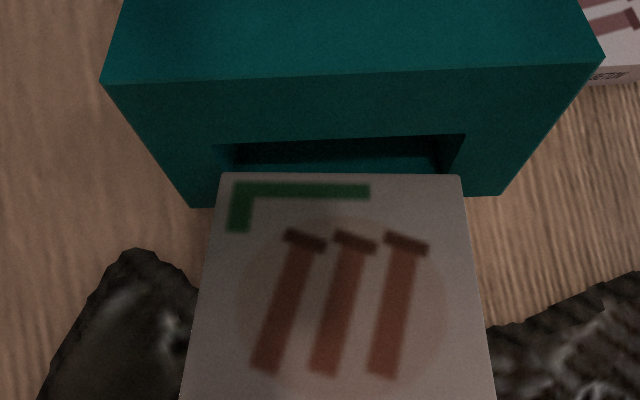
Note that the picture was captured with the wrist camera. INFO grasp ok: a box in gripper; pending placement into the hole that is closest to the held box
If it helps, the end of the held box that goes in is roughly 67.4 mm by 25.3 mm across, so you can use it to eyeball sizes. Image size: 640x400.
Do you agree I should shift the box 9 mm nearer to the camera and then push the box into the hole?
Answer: Not yet. Tilt the box's rear end 3.3° to the right, pivoting on its leading end. Then make that move, and slide it straight in.

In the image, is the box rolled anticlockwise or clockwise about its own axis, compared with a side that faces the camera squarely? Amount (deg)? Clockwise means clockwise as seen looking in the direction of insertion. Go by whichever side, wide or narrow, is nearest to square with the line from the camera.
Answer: Clockwise, 0.3°

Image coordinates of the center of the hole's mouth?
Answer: (337, 165)

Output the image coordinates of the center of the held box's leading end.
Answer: (338, 193)

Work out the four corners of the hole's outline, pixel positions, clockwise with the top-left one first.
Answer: (209, 144), (467, 133), (443, 183), (232, 192)

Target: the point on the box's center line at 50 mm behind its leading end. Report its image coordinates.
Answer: (336, 369)

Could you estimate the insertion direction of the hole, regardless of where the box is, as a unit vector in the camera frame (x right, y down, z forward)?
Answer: [-0.03, -0.88, 0.47]

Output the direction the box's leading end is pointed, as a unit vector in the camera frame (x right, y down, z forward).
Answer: [0.03, -0.87, 0.48]

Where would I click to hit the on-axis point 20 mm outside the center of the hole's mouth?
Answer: (341, 228)

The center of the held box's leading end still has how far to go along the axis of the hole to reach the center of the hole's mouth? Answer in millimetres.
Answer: 4 mm

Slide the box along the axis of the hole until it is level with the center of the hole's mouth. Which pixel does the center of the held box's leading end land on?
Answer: (337, 181)
